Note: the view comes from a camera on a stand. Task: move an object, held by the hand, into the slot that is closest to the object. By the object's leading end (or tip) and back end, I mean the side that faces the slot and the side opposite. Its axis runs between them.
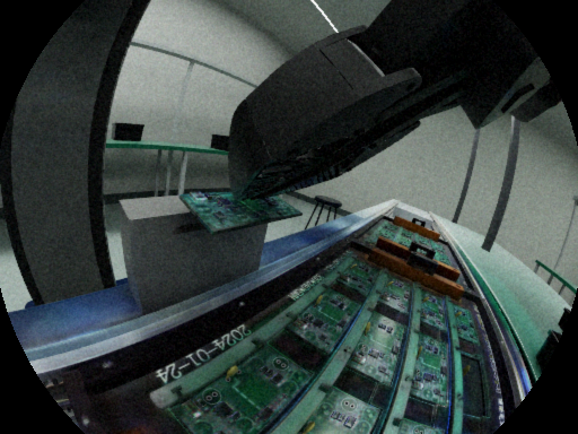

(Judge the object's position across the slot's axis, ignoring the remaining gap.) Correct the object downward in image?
Yes
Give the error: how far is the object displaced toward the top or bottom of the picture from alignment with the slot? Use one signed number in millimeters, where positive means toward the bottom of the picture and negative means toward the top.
-18.1 mm
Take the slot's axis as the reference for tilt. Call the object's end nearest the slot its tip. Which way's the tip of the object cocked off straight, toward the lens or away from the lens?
Toward
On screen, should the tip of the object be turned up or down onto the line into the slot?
down
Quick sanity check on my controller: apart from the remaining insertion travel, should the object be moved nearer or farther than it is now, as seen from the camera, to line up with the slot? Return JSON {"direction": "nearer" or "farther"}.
{"direction": "farther"}
